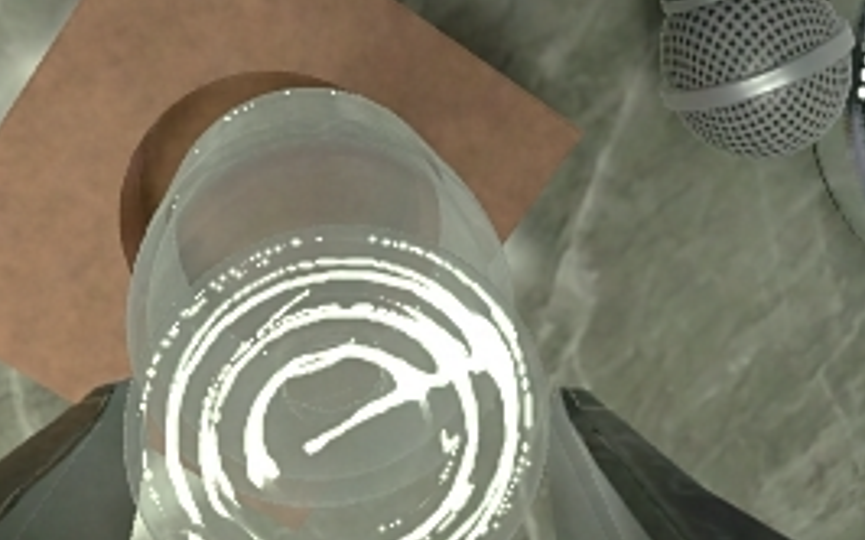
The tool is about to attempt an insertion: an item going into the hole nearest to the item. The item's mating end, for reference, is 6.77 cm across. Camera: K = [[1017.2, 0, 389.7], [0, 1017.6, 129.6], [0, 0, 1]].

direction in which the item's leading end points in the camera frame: [-0.11, -0.14, 0.98]
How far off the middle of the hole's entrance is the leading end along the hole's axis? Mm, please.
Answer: Unclear from this far: probably 0 to 20 mm. A closer look would help.
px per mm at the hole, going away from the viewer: 4.1
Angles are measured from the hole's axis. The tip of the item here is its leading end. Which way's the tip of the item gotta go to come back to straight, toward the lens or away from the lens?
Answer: Toward
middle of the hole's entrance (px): (271, 220)
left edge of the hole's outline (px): (118, 210)
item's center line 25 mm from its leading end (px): (314, 255)
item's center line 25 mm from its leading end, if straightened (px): (310, 260)
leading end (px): (310, 228)
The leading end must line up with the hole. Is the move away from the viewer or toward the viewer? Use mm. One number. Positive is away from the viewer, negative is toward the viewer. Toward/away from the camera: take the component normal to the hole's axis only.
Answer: -1.0
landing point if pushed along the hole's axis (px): (310, 226)
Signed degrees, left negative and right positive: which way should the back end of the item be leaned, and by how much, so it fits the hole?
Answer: -2°
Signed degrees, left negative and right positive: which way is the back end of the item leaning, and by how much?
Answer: +2°
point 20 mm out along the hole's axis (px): (268, 244)
